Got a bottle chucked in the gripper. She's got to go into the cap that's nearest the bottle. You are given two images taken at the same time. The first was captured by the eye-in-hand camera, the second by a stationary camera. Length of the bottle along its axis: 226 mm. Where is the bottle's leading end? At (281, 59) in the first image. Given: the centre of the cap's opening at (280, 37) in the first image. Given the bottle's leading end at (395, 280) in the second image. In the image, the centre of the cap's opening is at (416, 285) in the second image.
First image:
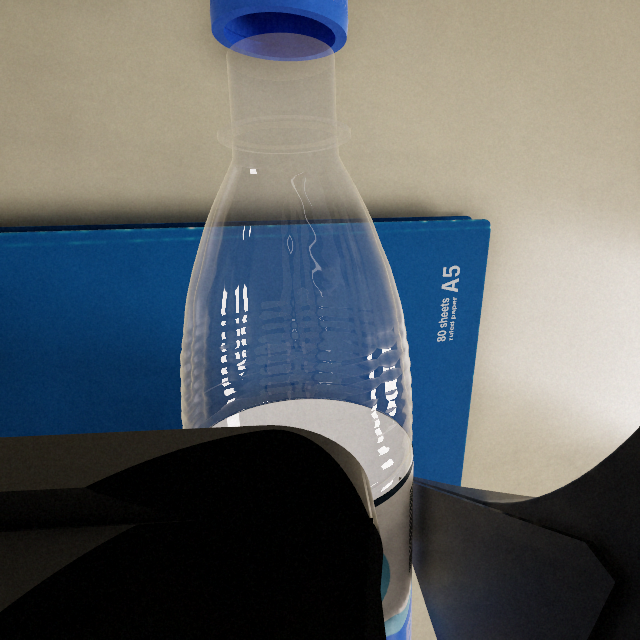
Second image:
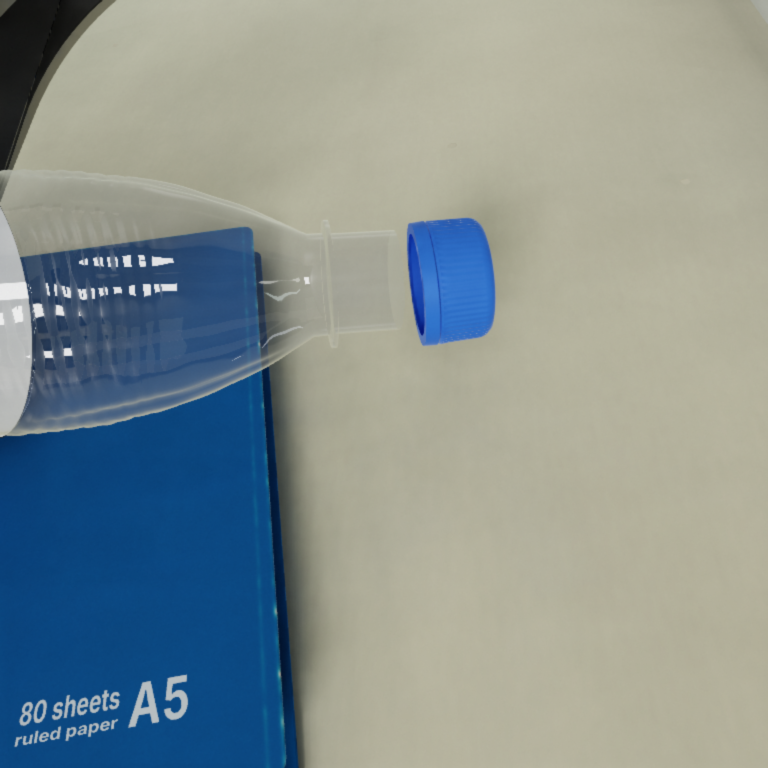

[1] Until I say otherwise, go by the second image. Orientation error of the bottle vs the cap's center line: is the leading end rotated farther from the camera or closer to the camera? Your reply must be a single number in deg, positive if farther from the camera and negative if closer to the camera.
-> 4.6

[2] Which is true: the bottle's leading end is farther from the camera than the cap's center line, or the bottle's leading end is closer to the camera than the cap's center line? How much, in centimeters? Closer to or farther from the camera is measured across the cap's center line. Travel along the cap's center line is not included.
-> Closer, 0.10 cm

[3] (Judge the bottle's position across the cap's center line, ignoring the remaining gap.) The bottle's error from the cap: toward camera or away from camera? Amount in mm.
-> Toward camera, 1.0 mm.

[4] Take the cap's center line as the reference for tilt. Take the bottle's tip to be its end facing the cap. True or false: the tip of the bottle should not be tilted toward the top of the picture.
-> False

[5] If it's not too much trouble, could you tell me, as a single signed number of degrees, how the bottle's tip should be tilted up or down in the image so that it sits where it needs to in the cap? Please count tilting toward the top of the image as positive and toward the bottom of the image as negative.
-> +3.2°
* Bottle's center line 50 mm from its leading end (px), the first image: (292, 273)
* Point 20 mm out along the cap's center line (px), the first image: (280, 130)
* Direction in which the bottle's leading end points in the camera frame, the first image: [-0.04, -0.98, -0.21]
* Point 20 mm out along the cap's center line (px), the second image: (338, 294)
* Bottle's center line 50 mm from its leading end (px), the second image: (194, 293)
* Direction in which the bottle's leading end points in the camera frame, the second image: [0.99, -0.09, 0.14]
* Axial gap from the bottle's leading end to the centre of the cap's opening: 0.52 cm
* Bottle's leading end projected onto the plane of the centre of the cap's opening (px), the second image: (415, 277)
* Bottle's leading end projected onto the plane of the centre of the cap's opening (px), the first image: (281, 34)
